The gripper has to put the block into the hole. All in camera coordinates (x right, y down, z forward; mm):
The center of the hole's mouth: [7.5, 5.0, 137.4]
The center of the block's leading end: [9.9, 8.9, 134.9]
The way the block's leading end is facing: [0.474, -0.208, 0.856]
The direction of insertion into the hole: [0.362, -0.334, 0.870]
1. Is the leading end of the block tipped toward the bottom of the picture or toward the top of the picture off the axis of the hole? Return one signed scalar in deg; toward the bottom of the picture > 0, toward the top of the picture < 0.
6
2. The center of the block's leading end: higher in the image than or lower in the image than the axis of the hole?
lower
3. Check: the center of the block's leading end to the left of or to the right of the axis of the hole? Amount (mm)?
3.6 mm right
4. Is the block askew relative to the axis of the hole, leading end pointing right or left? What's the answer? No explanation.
right
